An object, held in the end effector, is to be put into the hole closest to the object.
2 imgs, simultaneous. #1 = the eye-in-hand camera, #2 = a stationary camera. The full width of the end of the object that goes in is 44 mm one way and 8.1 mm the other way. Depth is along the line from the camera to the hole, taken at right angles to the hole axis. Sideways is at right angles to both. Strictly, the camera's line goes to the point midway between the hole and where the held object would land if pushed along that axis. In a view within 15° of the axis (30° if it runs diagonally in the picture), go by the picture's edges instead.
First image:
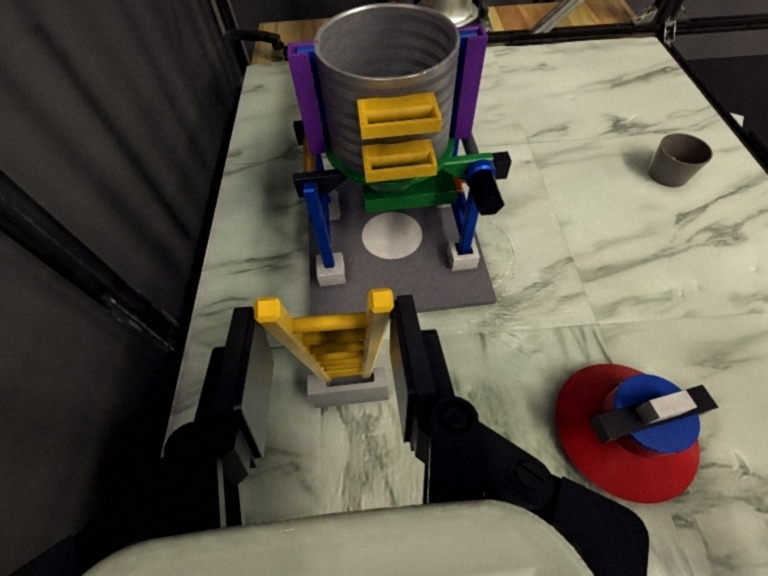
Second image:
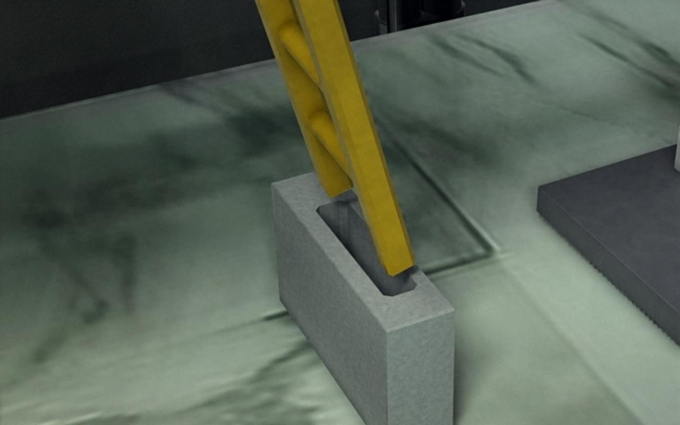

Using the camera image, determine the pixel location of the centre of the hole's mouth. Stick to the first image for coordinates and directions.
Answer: (349, 379)
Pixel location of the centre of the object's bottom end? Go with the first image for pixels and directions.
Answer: (346, 375)
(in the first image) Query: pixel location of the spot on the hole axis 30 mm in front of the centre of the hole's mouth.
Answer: (346, 368)
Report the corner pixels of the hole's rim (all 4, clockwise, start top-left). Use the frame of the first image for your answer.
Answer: (325, 377), (373, 371), (374, 381), (325, 387)
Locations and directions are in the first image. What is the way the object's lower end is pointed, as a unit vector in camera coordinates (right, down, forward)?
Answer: [-0.06, 0.30, 0.95]
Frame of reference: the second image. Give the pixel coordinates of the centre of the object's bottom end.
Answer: (367, 224)
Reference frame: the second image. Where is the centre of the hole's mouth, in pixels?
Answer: (364, 246)
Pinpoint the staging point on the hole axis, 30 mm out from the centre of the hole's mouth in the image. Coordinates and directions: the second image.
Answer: (361, 150)
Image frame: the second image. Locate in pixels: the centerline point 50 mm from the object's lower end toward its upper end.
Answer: (321, 83)
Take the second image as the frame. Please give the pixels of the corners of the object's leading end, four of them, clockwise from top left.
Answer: (319, 186), (344, 173), (419, 266), (392, 281)
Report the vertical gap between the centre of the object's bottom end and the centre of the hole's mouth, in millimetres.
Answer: 4 mm
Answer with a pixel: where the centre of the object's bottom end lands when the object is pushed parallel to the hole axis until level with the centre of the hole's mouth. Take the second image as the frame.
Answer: (367, 238)
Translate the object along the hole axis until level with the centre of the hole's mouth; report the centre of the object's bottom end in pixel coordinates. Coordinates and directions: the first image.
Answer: (347, 377)
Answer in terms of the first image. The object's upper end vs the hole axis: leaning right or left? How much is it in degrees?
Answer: 0°
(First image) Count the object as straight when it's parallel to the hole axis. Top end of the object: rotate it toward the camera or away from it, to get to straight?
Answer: Away
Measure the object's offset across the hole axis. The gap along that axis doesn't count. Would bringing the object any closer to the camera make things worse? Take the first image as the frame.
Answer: No
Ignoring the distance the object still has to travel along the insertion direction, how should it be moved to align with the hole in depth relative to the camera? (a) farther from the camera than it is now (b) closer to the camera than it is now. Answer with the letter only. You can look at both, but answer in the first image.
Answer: b
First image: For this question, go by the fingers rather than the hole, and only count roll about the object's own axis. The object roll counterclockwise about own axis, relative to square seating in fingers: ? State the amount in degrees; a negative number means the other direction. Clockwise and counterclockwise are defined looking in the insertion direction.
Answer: 0
